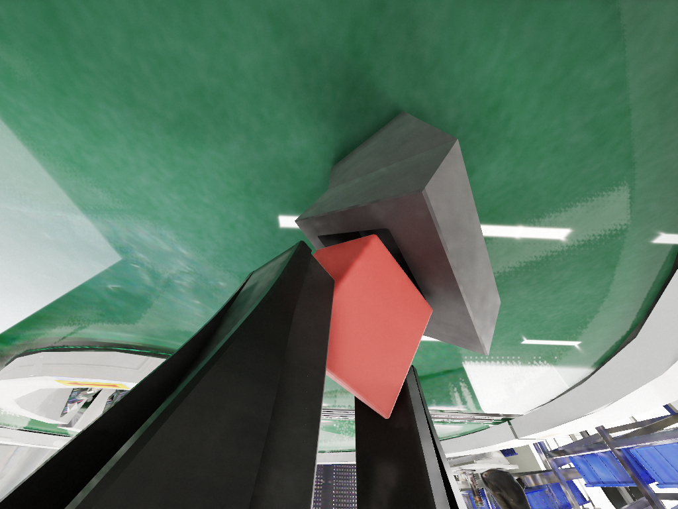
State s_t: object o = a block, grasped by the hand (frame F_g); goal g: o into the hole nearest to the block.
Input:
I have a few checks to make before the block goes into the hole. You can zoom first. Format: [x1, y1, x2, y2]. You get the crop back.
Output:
[340, 150, 570, 380]
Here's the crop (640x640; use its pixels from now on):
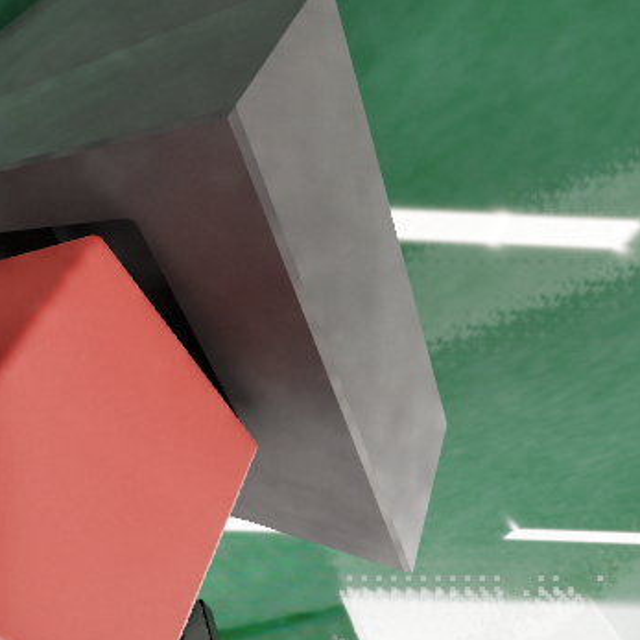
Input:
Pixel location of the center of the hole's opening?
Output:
(79, 330)
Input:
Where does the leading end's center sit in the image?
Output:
(81, 351)
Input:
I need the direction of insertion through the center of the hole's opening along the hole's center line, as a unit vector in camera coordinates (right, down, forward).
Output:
[0.56, -0.69, 0.47]
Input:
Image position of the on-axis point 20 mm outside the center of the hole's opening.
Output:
(2, 443)
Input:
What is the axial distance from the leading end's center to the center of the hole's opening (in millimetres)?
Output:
3.6
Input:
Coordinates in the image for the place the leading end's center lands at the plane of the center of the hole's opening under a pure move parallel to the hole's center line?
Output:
(93, 332)
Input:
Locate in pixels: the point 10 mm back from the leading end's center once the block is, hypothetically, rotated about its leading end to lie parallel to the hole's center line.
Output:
(43, 408)
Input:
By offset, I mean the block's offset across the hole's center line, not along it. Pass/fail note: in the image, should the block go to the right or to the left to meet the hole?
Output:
To the left
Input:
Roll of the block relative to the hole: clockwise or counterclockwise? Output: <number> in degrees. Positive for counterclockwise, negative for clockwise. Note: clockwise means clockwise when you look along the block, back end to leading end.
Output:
9
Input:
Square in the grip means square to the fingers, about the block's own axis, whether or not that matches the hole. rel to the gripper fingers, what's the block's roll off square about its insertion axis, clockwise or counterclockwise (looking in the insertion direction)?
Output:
counterclockwise
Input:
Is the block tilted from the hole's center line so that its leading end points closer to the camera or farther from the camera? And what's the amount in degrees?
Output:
0°
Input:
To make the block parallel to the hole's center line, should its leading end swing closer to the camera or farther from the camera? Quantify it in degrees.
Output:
0°
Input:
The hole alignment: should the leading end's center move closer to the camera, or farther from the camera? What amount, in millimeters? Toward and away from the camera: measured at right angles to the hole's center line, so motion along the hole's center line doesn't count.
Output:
1.7 mm farther
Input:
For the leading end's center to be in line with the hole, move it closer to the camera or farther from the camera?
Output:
farther
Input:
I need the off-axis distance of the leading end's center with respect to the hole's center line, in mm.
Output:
2.4
